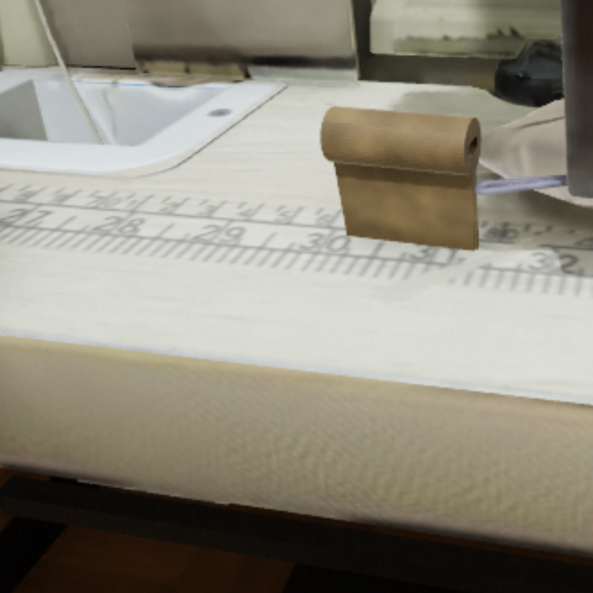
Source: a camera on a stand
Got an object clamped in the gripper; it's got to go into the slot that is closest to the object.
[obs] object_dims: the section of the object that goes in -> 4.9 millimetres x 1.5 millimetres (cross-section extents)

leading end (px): [475, 188]
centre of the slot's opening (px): [473, 146]
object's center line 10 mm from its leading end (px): [524, 184]
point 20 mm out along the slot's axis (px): [571, 155]
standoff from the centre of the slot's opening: 2.1 mm
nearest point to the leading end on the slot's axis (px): [483, 147]
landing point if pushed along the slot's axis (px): [465, 187]

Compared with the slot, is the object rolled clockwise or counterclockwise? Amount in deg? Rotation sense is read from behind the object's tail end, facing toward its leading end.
Unclear from this view: probably between 24 deg clockwise and 10 deg counterclockwise. I'd look again from closer, or from another side.

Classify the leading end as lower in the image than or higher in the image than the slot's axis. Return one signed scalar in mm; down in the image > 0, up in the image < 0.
8.3

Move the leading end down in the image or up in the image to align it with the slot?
up

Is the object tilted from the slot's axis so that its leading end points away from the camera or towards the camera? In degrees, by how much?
5 deg away

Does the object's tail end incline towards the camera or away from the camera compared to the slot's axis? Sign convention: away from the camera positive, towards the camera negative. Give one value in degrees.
-5

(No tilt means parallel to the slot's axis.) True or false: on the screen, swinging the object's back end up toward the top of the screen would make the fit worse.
True

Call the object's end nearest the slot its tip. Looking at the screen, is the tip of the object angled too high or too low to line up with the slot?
Too low

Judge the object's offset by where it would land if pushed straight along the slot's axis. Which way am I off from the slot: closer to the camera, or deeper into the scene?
Closer to the camera.
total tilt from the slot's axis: 11 deg
